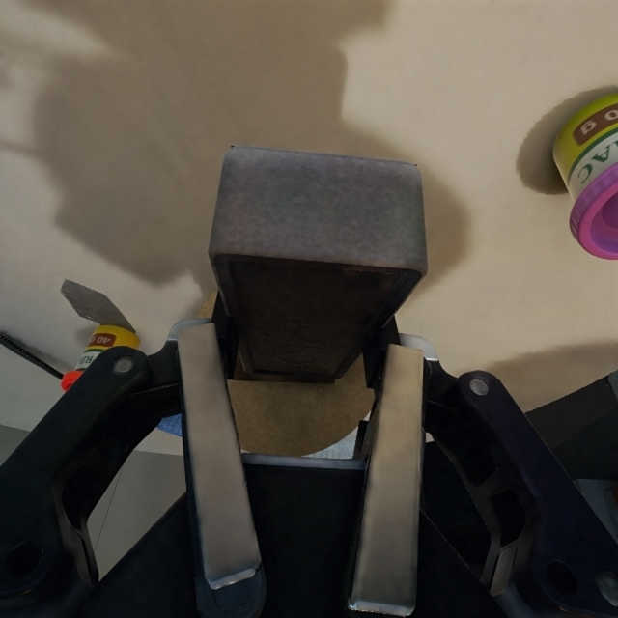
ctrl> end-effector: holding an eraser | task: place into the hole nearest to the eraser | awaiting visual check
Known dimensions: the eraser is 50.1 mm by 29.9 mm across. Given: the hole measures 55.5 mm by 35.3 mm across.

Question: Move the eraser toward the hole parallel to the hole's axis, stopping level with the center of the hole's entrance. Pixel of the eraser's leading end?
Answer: (296, 351)
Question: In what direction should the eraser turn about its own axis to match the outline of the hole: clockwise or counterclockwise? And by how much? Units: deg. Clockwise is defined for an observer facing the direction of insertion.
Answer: 0°
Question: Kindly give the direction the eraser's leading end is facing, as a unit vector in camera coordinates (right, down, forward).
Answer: [-0.09, 0.36, 0.93]
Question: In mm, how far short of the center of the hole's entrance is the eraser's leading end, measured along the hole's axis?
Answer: Can't tell exactly from nearly end-on: roughly 0 to 19 mm. A side view would settle it.
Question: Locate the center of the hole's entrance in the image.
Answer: (284, 349)
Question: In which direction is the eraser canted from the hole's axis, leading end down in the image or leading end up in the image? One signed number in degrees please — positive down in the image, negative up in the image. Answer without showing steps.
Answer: 4
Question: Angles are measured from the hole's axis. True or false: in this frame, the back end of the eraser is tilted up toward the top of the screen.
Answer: True
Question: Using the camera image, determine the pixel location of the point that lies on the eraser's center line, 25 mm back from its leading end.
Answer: (298, 334)
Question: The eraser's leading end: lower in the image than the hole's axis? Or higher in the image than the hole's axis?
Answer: Lower
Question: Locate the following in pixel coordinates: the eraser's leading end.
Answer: (295, 349)
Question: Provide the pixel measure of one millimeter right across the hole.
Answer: 1.8
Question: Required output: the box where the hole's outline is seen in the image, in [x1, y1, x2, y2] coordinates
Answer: [230, 316, 336, 384]
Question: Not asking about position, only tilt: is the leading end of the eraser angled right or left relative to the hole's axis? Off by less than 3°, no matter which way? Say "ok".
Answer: Left
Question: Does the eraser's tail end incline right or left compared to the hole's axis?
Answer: Right
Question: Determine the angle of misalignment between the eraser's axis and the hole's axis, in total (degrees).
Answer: 11
